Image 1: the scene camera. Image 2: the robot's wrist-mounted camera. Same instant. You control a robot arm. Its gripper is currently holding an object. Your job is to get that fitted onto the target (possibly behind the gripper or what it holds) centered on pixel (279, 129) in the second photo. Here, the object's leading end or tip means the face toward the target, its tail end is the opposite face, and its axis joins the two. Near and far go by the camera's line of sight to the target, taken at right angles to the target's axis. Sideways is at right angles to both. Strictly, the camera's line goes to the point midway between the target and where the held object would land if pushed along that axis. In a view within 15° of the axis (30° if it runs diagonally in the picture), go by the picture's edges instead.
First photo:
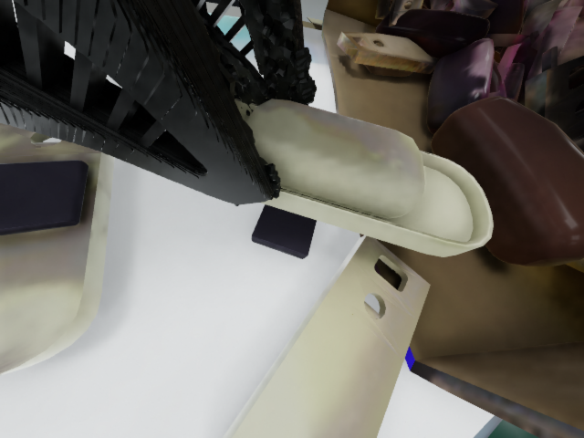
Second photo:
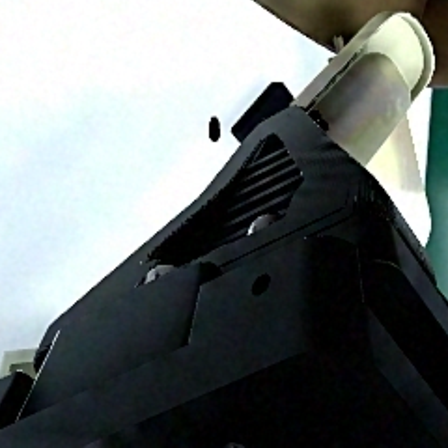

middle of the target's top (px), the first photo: (288, 222)
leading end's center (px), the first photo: (303, 171)
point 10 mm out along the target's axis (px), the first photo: (292, 212)
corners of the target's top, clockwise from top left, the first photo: (270, 190), (320, 209), (308, 257), (250, 236)
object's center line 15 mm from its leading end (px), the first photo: (312, 130)
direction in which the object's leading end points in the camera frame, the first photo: [-0.10, 0.47, 0.87]
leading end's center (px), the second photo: (322, 133)
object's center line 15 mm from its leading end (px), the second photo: (350, 142)
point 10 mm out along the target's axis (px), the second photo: (296, 131)
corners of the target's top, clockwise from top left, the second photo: (283, 80), (316, 125), (276, 179), (238, 132)
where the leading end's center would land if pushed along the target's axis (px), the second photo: (269, 125)
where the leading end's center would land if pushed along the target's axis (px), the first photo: (286, 212)
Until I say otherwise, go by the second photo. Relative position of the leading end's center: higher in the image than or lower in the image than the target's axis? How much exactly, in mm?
higher, 0.7 mm
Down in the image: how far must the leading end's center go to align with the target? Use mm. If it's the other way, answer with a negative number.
+0.7
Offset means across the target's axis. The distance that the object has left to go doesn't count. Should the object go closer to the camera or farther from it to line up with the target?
Farther
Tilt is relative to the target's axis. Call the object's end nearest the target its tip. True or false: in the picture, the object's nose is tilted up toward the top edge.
True
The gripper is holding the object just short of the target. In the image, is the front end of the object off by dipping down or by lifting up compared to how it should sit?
up
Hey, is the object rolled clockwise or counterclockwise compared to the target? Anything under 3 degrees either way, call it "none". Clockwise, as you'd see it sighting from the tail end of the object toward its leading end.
none
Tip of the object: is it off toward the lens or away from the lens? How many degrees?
Away from the lens, 4.8°
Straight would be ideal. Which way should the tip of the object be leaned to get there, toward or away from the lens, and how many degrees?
Toward the lens, 4.8°
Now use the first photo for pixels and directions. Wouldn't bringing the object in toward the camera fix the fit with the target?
Yes
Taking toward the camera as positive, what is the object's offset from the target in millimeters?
-4.3 mm
